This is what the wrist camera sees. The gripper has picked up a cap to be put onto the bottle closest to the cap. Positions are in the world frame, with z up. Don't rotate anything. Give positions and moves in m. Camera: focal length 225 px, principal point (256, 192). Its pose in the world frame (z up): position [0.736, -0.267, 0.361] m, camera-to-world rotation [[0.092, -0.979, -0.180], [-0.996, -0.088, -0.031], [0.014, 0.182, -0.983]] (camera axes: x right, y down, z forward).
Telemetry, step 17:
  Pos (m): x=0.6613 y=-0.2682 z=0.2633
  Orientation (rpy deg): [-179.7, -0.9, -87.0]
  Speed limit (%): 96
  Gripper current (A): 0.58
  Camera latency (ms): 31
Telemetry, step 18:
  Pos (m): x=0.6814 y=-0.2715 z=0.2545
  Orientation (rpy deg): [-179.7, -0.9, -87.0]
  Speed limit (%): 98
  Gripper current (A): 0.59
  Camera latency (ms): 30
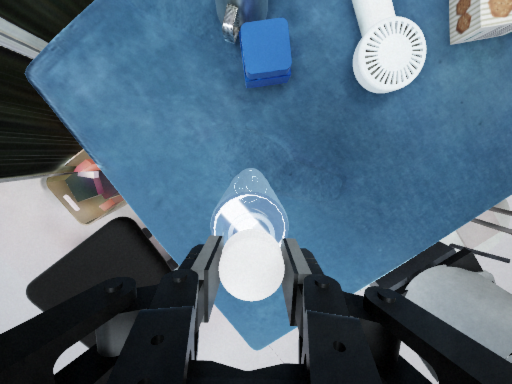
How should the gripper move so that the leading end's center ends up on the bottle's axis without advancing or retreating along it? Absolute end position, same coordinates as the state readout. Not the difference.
x=0.6814 y=-0.2712 z=0.2545

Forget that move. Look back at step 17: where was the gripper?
x=0.6613 y=-0.2682 z=0.2633

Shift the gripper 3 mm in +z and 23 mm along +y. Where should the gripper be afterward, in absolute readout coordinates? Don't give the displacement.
x=0.6814 y=-0.2485 z=0.2575
